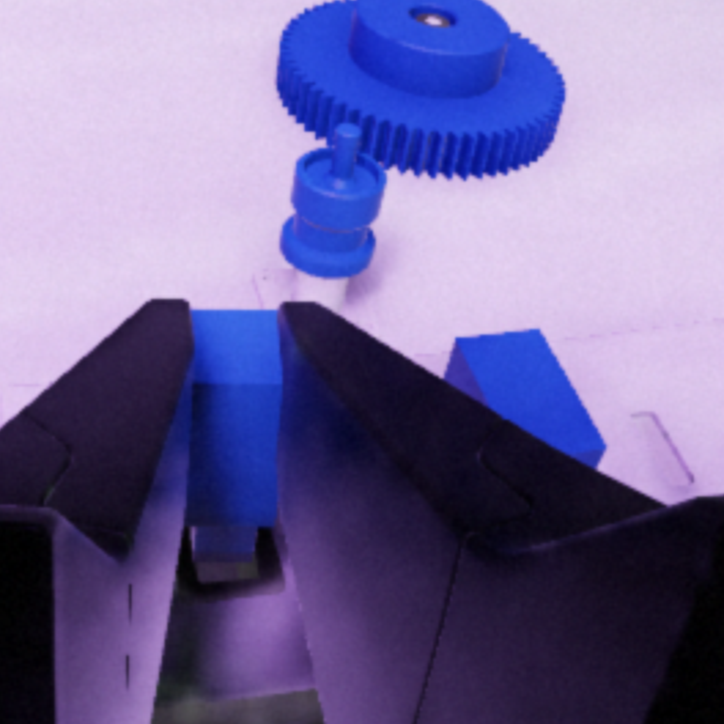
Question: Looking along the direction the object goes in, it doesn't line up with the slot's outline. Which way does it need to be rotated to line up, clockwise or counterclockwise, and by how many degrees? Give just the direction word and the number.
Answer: counterclockwise 8
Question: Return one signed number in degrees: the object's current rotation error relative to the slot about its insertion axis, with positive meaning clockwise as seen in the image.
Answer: 8
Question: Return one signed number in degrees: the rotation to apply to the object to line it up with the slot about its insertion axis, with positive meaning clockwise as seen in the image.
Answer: -8
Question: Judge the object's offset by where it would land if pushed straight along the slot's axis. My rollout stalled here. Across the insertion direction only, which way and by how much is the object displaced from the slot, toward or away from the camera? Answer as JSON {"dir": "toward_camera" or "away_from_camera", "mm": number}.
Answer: {"dir": "toward_camera", "mm": 2.0}
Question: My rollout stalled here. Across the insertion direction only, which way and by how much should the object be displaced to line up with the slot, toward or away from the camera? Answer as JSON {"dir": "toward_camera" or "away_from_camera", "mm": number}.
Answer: {"dir": "away_from_camera", "mm": 2.0}
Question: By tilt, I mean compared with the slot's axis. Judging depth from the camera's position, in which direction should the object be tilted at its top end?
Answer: Away from the camera's position
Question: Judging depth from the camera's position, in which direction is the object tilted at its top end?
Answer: Toward the camera's position
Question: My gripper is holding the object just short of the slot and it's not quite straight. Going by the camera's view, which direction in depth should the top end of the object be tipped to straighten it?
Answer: Away from the camera
